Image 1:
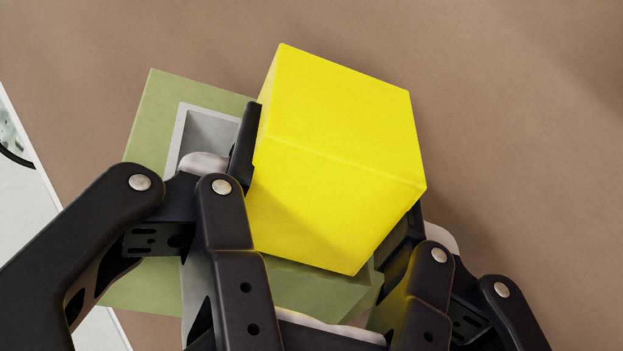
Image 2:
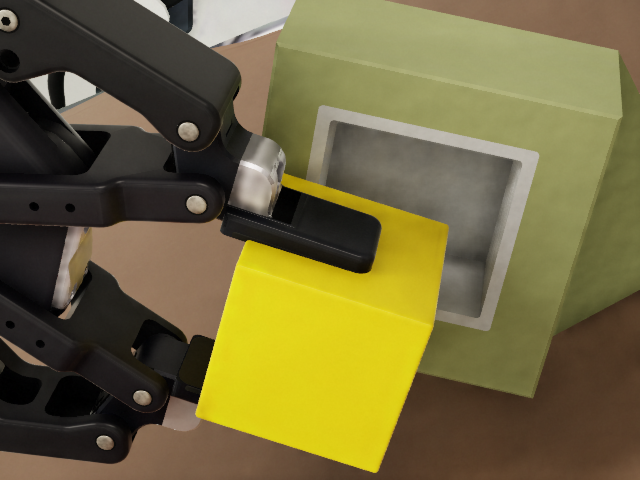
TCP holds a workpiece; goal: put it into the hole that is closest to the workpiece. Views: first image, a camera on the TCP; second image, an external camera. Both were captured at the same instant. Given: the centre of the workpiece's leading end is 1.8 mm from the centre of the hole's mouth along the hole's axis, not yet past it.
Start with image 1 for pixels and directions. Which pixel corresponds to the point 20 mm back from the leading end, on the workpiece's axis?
(313, 171)

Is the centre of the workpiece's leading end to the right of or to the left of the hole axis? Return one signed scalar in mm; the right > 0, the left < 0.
22.6

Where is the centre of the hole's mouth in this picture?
(245, 168)

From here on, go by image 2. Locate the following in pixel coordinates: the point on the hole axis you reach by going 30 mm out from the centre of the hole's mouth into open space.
(395, 283)

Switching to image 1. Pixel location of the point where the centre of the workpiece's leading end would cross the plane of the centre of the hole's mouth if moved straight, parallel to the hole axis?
(291, 209)

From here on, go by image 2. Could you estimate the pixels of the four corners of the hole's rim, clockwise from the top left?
(330, 119), (523, 161), (479, 318), (301, 278)

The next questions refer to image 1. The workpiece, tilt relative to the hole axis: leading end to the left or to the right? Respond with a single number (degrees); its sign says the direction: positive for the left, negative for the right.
-1

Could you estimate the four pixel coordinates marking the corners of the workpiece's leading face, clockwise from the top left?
(239, 144), (350, 179), (354, 278), (217, 241)

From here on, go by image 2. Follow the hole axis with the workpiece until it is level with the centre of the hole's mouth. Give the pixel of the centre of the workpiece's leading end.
(339, 266)

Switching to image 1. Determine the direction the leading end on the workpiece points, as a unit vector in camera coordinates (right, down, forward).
[-0.38, 0.66, 0.65]

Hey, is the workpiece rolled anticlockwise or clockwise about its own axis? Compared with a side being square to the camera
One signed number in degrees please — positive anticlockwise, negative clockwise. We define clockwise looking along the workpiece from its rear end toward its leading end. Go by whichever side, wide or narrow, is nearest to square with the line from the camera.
18

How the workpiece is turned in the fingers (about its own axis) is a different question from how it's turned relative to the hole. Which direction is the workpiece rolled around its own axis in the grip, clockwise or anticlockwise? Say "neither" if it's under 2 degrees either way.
neither

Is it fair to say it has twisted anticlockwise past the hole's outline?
No

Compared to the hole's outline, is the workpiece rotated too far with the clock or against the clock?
with

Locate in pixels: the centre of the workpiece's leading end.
(292, 206)

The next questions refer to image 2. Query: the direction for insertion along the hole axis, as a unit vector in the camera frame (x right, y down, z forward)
[0.16, -0.52, 0.84]

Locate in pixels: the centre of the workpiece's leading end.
(338, 269)

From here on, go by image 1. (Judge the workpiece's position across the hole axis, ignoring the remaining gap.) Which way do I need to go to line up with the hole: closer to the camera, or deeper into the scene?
Deeper into the scene.

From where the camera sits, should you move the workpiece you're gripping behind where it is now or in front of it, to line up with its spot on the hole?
Behind

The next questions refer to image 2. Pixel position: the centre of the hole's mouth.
(407, 222)
